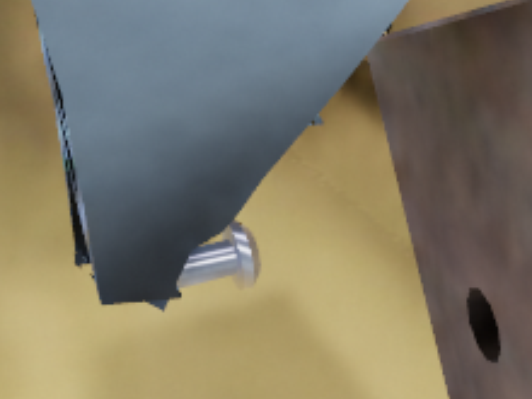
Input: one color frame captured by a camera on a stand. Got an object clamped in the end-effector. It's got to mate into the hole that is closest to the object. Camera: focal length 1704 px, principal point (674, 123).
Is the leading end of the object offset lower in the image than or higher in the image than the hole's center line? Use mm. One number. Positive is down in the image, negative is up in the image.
-10.4
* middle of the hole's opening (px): (483, 325)
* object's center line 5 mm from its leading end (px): (190, 267)
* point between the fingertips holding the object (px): (214, 283)
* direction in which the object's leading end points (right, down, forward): [0.86, -0.21, 0.46]
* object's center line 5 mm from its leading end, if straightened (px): (190, 268)
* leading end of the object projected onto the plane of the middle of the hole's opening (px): (444, 200)
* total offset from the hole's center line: 10.5 mm
